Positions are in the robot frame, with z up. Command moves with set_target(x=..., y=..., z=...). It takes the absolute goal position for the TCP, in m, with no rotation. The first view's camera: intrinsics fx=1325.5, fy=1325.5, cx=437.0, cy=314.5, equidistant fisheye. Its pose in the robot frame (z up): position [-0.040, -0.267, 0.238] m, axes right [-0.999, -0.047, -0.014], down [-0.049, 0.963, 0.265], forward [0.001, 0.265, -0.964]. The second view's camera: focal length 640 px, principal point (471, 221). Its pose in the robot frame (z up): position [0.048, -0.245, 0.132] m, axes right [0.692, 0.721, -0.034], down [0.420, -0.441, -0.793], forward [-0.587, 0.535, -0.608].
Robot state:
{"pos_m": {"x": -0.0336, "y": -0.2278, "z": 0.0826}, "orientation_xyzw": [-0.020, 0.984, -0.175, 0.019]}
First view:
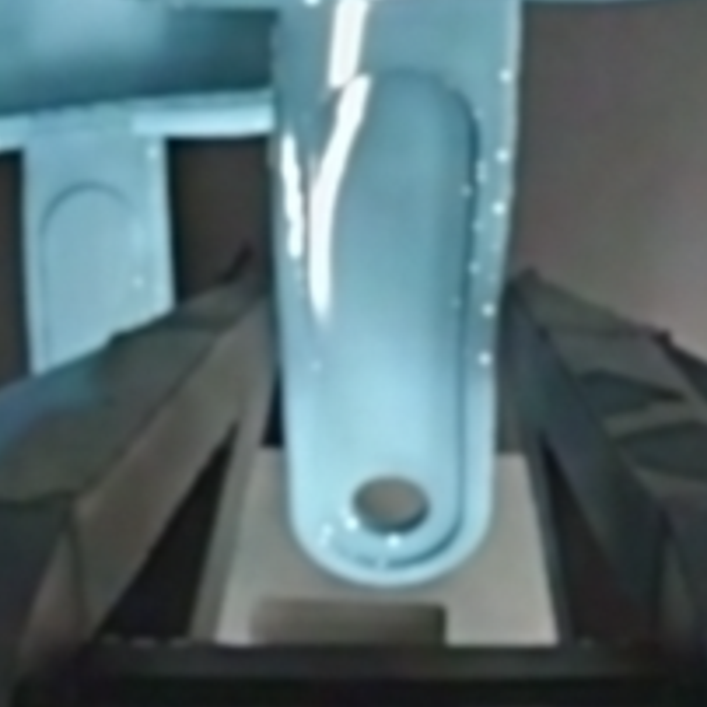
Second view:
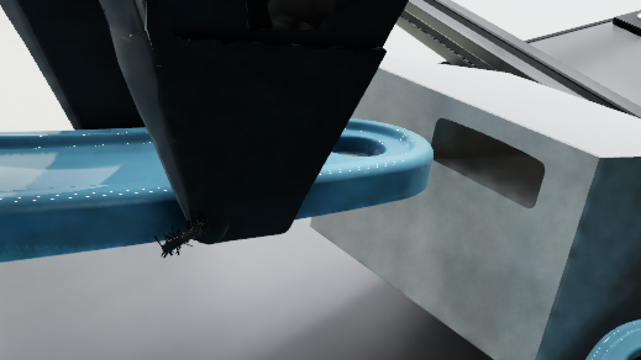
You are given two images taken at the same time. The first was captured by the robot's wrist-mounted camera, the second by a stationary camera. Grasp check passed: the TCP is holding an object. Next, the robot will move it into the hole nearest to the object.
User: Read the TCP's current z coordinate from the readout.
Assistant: 0.0826

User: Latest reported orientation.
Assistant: [-0.020, 0.984, -0.175, 0.019]
